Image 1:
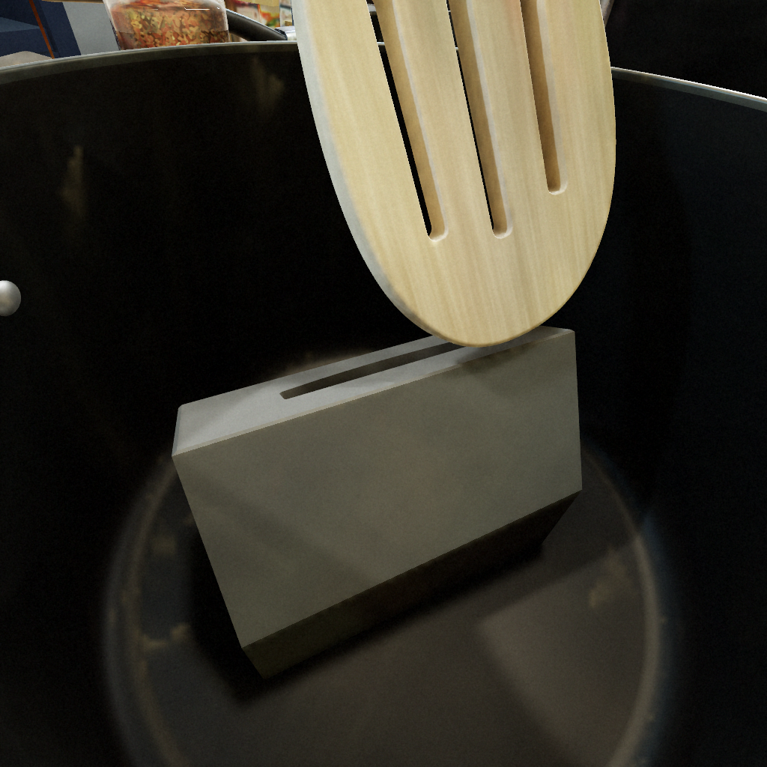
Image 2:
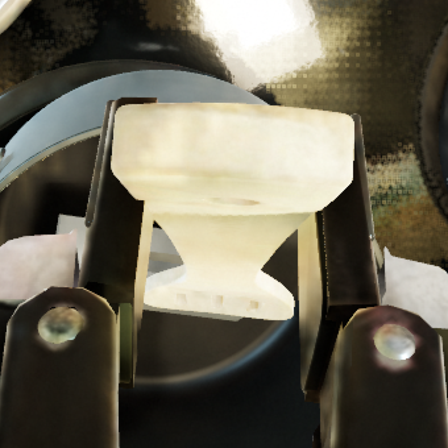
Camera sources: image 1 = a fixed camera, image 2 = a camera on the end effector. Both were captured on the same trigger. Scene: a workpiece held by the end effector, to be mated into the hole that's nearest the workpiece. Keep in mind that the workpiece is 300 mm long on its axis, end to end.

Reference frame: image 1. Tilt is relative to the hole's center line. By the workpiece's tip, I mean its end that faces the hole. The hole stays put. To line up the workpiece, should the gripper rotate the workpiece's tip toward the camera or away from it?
Rotate the tip 7.4° toward the camera.
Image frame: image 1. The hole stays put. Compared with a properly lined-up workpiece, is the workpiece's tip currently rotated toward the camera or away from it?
The tip is rotated 7.4° away from the camera.
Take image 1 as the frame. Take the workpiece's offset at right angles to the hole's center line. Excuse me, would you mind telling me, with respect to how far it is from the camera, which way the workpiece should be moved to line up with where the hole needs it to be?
Farther from the camera
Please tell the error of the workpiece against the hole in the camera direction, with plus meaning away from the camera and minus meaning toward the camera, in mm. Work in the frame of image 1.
-3 mm
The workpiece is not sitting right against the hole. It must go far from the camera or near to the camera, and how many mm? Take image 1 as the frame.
Far from the camera, by 3 mm.
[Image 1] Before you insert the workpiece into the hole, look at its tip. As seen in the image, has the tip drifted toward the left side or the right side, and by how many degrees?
The right side, 5.4 degrees
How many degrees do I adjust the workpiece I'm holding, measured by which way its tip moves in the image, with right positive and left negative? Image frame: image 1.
-5.4°
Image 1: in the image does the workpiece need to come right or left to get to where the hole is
left
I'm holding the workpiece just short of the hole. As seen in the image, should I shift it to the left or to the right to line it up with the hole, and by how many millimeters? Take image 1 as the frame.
To the left, 27 mm
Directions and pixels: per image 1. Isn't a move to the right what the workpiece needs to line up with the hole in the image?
No
